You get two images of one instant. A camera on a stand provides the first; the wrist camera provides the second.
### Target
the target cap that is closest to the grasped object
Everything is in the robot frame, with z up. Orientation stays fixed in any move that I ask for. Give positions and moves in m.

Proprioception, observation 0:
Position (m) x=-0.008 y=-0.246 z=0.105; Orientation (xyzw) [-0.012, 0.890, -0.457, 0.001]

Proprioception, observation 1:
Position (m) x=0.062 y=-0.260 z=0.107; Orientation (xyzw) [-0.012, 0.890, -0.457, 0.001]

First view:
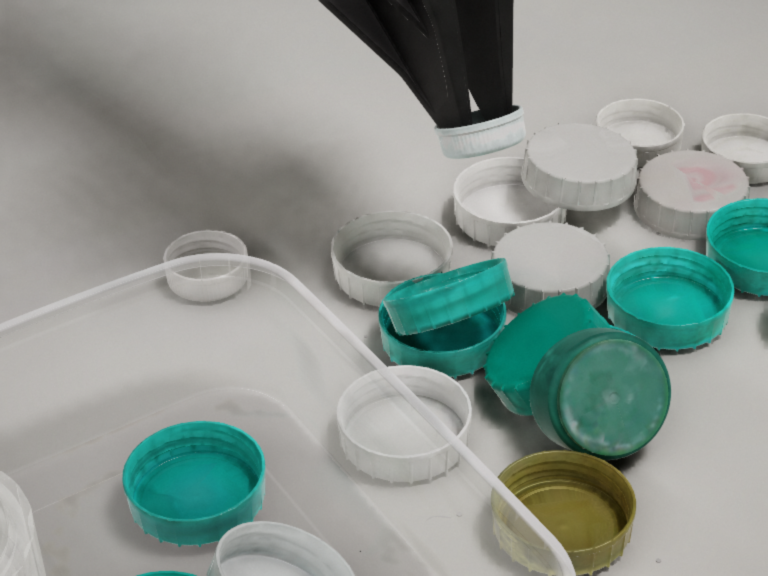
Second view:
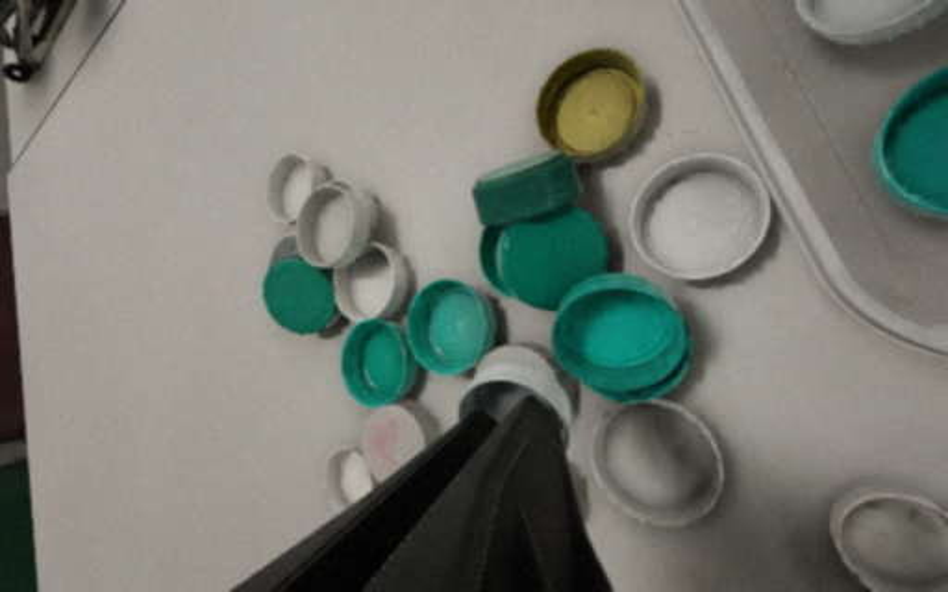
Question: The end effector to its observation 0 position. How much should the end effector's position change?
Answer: x=-0.070 y=0.014 z=-0.002
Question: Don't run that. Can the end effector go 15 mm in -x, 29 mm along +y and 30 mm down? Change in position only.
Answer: x=-0.015 y=0.029 z=-0.030
